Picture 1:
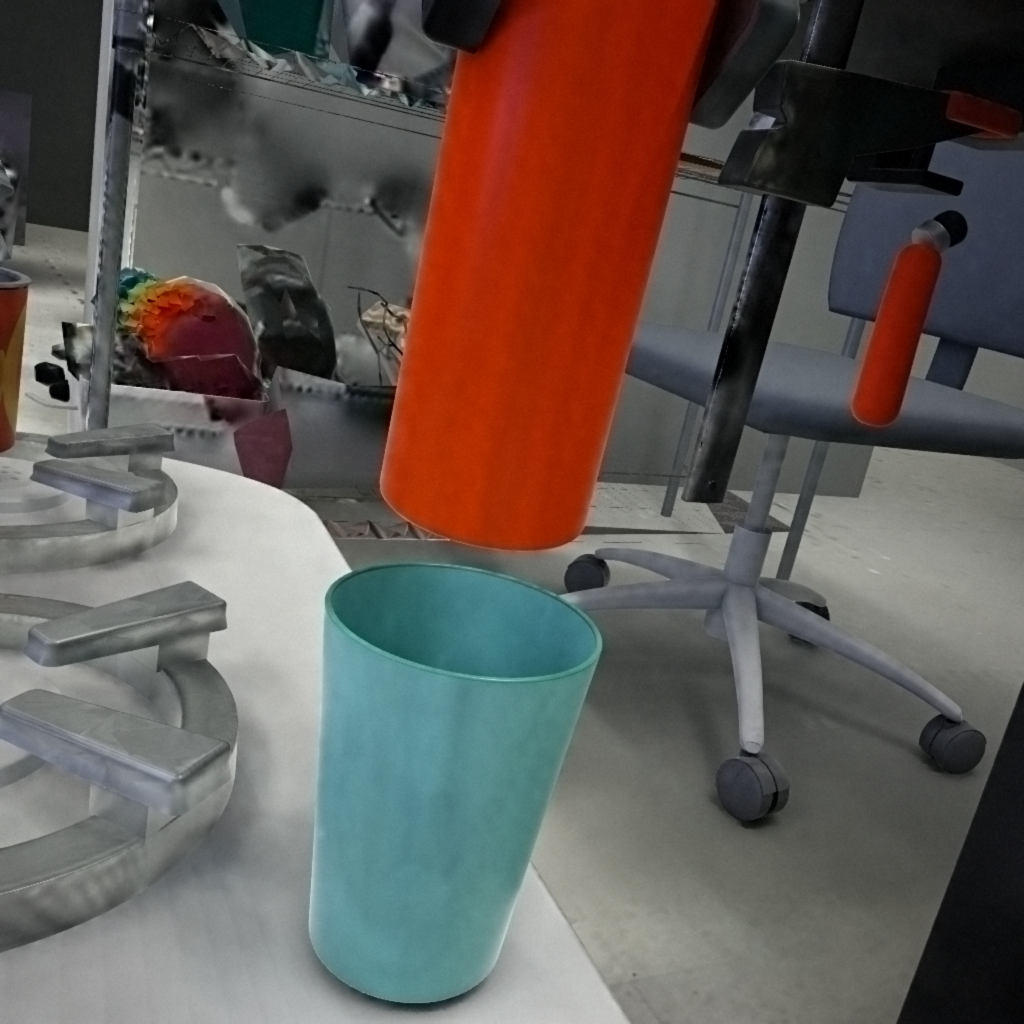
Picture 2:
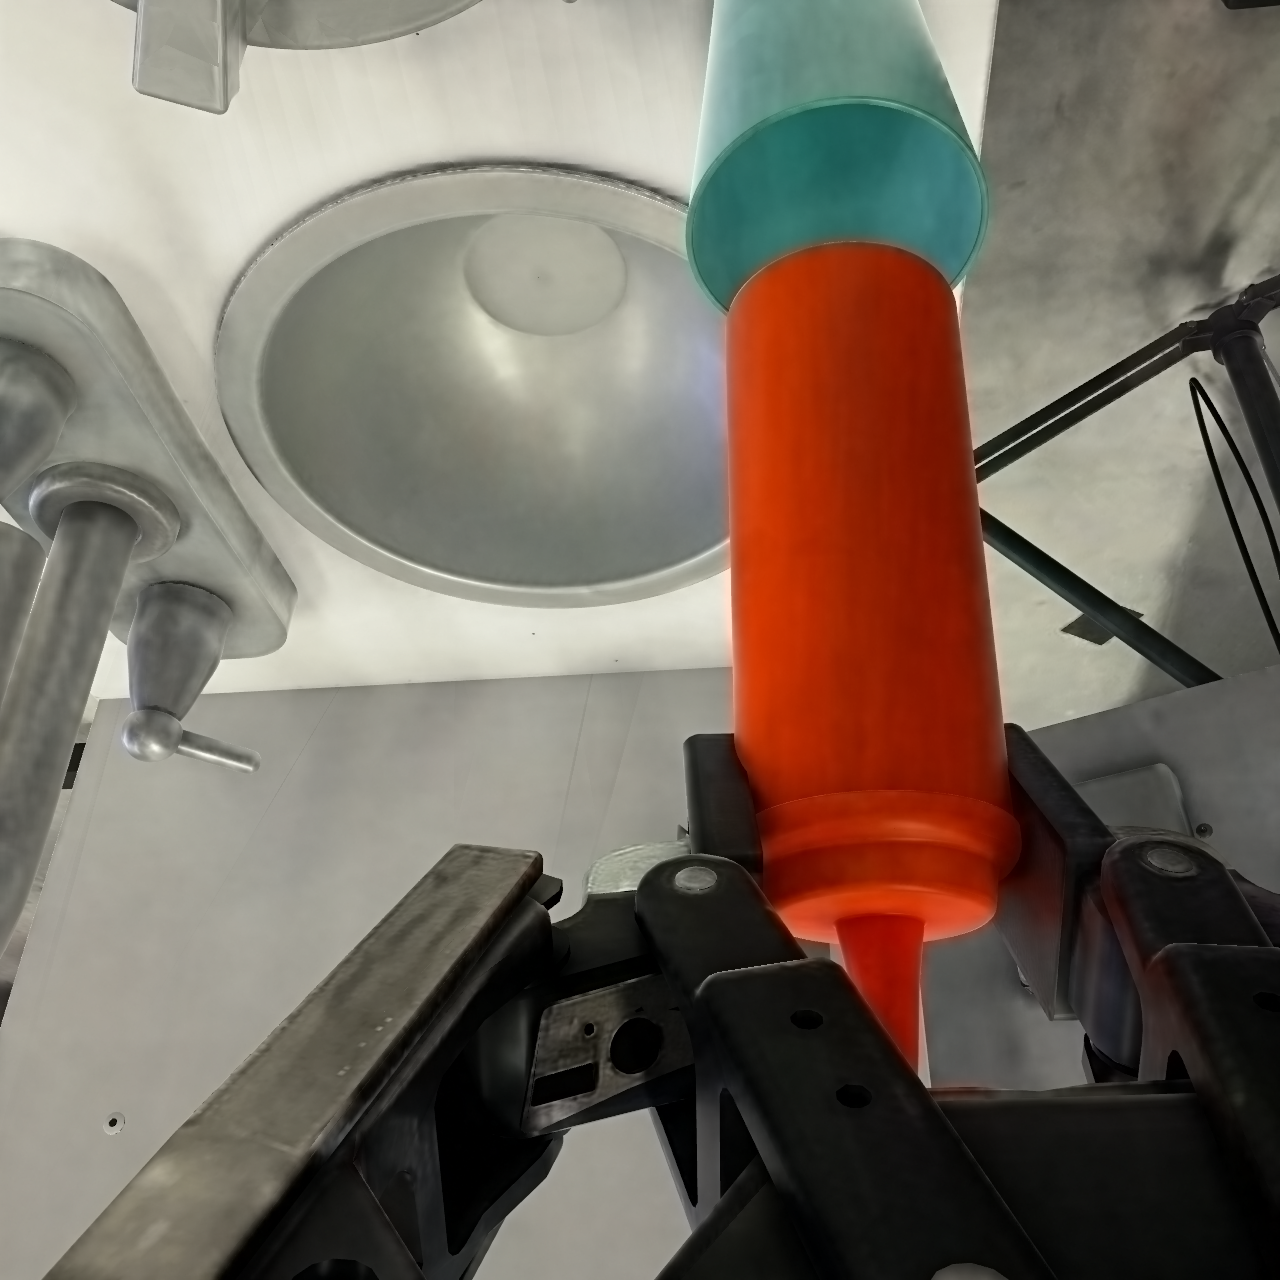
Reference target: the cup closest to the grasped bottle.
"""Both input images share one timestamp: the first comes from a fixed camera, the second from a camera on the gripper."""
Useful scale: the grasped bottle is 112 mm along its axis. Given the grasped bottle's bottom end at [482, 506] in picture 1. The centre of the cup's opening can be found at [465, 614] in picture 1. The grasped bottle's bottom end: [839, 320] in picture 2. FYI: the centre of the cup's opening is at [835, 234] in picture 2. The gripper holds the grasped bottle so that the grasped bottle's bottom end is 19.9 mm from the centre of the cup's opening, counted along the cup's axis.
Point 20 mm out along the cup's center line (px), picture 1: [486, 505]
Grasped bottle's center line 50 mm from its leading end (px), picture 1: [548, 202]
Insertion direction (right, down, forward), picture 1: [-0.19, 0.94, 0.28]
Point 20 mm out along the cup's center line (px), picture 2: [844, 320]
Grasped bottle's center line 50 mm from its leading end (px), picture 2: [858, 606]
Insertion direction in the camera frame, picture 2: [0.01, -0.83, 0.55]
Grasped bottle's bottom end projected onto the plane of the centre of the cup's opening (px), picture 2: [830, 235]
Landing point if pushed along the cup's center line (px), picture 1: [461, 614]
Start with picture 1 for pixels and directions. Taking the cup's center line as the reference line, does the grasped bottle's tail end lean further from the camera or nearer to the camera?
Nearer
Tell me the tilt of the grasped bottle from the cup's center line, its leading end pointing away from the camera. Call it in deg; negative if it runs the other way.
6
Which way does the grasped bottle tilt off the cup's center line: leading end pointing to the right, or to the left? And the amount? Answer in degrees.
Left, 2°
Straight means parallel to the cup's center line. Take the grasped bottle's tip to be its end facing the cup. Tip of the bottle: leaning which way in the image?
Left
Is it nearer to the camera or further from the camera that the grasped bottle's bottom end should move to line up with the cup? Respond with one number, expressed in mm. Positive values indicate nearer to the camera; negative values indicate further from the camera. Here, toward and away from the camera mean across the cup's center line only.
0
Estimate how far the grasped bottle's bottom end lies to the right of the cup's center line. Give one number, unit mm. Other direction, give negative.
-1
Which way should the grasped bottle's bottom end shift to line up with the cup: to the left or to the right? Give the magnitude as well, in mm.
Right, 1 mm
